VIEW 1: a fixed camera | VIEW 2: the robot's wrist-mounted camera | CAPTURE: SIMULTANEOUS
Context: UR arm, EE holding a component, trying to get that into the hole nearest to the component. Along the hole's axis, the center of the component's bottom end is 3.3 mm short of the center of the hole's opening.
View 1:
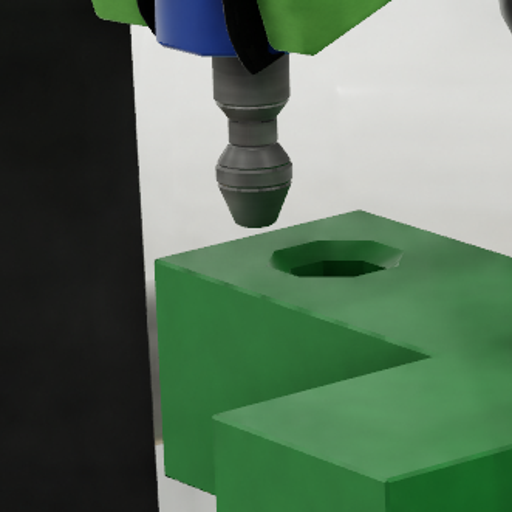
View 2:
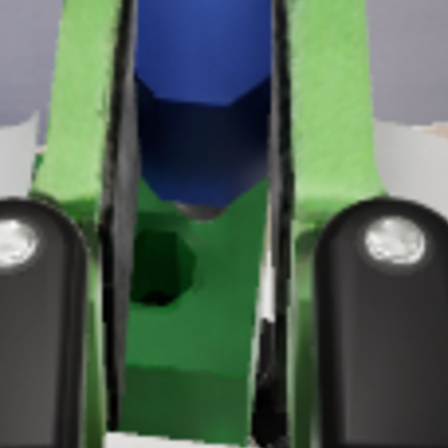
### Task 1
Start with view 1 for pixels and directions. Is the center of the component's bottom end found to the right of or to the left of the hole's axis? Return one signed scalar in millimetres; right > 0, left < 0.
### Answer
-7.1
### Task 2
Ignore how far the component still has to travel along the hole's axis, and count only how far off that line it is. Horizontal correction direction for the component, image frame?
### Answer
right
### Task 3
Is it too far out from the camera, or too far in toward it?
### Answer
Too far out from the camera, 0.7 mm.
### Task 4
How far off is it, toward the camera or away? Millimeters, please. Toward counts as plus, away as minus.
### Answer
-0.7 mm
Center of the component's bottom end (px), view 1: [255, 224]
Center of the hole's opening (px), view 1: [335, 258]
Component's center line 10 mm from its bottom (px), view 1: [252, 116]
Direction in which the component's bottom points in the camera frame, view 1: [0.03, 0.96, 0.29]
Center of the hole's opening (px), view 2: [154, 261]
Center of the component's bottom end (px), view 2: [202, 208]
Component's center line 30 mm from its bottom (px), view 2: [202, 72]
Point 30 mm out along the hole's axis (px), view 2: [142, 123]
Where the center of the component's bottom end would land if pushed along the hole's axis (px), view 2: [202, 222]
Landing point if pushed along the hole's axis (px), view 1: [257, 259]
